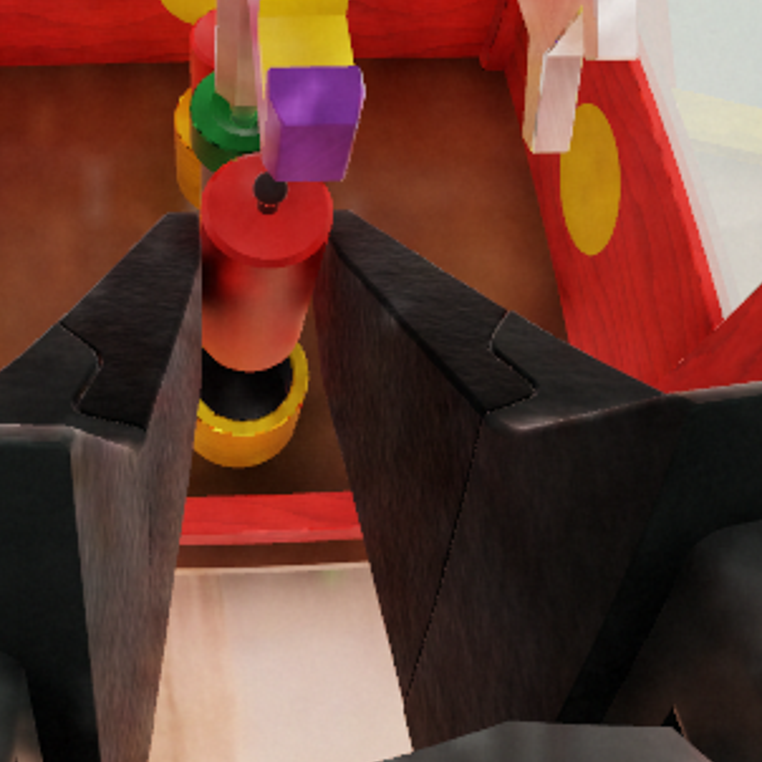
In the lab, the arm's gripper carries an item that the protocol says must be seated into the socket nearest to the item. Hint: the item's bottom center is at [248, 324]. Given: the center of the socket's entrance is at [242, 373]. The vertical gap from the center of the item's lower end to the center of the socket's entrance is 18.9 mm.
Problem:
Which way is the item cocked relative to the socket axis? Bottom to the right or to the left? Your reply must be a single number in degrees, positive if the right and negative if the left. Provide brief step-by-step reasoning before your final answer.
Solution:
Bottom at [248, 324]
30 mm back along its center line: [266, 214]
If it were straight, that would be at [261, 209]
The difference has a component of 5.0 px to the right
At about 9.4 px/mm, that's 5.0 / 9.4 = 0.5 mm
Its tail end leans asin(0.5 / 30) = 1° that way, so its bottom points to the left
Answer: -1
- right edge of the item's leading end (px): [300, 330]
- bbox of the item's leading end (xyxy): [196, 277, 300, 373]
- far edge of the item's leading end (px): [254, 277]
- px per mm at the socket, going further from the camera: 6.1
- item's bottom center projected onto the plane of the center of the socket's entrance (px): [242, 374]
